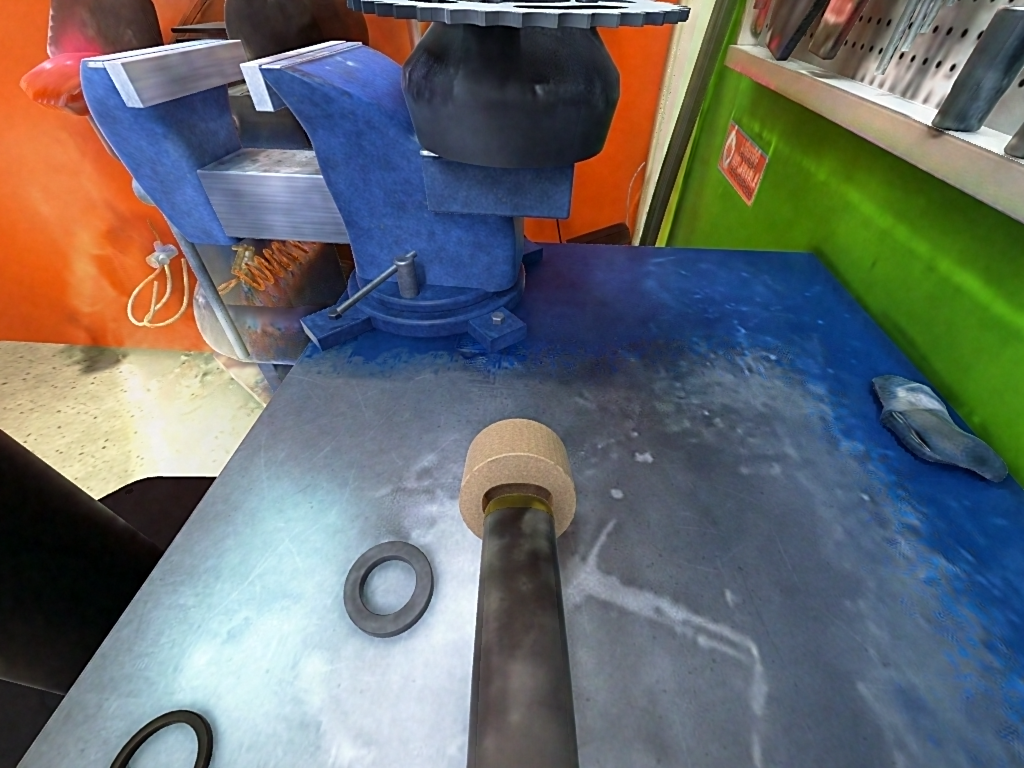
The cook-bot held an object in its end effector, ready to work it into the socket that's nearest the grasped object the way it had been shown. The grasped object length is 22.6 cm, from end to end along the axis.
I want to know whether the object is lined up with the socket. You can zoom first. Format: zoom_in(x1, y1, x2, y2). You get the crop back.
zoom_in(320, 408, 680, 768)
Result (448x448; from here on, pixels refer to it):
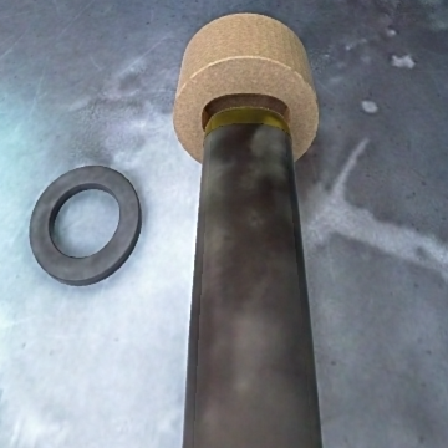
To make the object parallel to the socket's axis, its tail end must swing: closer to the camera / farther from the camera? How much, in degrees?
0°
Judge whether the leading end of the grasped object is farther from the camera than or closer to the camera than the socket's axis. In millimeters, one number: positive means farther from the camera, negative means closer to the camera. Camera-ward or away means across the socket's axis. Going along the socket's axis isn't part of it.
2.6
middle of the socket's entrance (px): (246, 120)
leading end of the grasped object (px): (247, 126)
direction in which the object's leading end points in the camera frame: [0.00, -0.38, 0.93]
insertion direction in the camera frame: [0.00, -0.37, 0.93]
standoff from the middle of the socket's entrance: 0.4 mm
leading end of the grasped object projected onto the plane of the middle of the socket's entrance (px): (247, 126)
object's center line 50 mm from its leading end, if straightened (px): (249, 248)
